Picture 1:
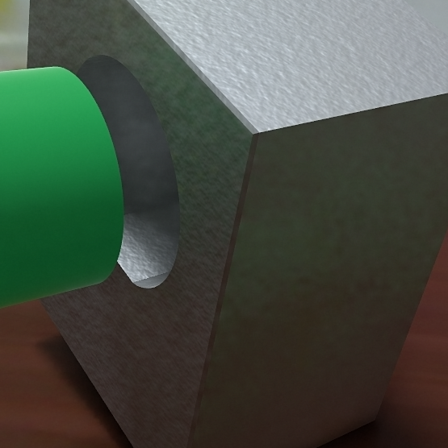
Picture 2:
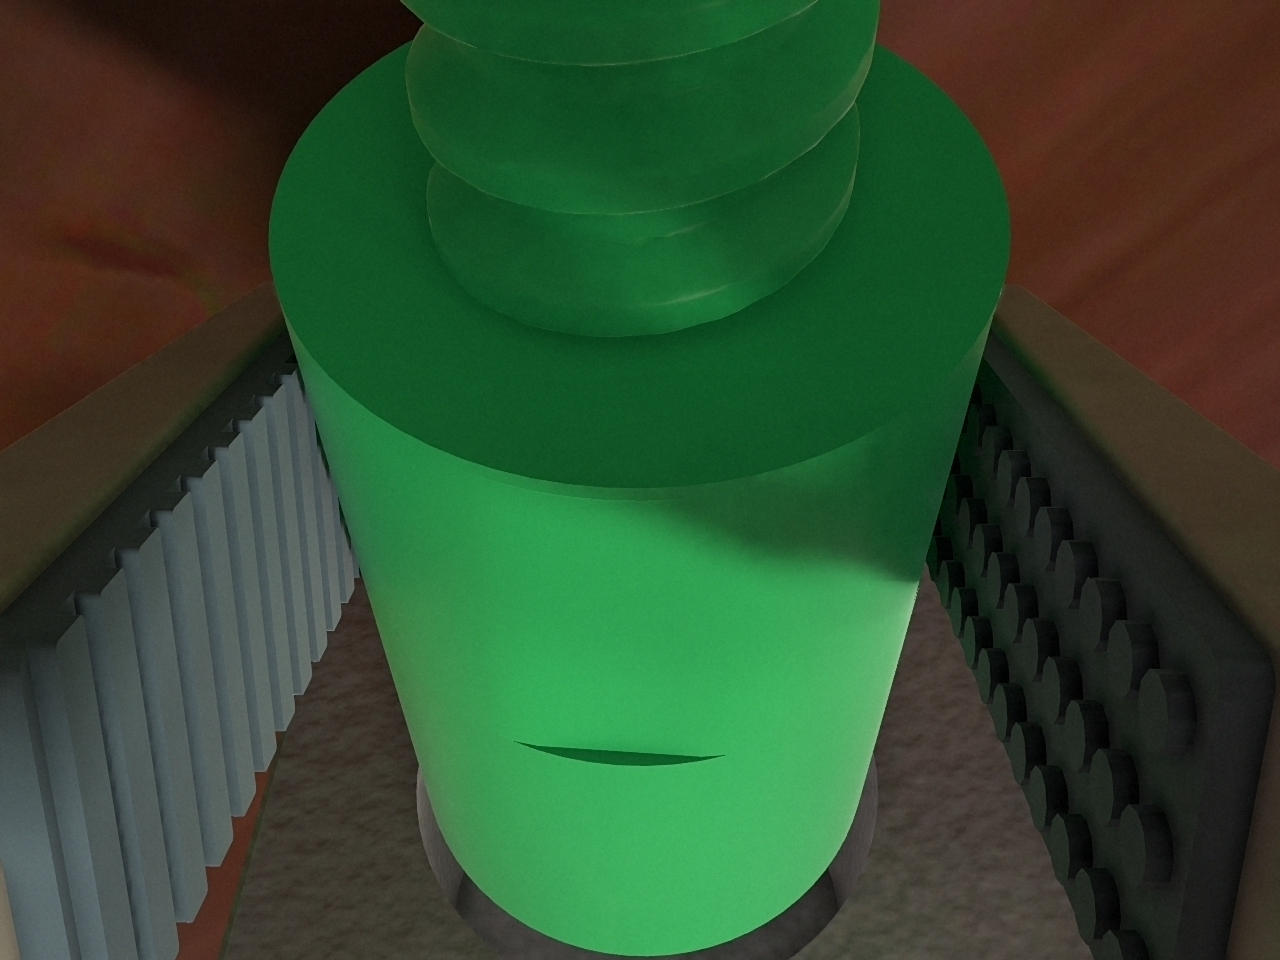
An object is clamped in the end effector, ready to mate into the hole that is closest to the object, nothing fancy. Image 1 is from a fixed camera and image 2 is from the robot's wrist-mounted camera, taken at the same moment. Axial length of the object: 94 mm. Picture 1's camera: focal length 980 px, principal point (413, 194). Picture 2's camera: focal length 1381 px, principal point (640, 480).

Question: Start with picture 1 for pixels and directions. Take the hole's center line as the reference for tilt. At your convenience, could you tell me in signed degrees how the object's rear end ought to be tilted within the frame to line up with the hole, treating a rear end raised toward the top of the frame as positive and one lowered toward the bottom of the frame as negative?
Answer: -2.2°
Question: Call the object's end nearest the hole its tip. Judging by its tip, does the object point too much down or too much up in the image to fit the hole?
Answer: down
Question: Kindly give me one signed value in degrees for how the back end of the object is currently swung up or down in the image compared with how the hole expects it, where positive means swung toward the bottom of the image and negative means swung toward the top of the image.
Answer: -2.2°
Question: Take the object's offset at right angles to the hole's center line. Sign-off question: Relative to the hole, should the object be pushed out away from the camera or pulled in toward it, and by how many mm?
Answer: Out away from the camera, 1 mm
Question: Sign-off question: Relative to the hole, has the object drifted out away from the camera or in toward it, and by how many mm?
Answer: In toward the camera, 1 mm
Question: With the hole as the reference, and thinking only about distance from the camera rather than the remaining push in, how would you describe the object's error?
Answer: Closer to the camera than the target
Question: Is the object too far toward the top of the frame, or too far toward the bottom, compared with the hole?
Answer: Too far toward the top
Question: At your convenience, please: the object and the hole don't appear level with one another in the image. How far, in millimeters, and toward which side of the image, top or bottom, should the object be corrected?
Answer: Toward the bottom, 1 mm
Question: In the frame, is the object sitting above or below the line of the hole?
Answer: Above
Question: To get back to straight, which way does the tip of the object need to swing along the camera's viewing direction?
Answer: Toward the camera
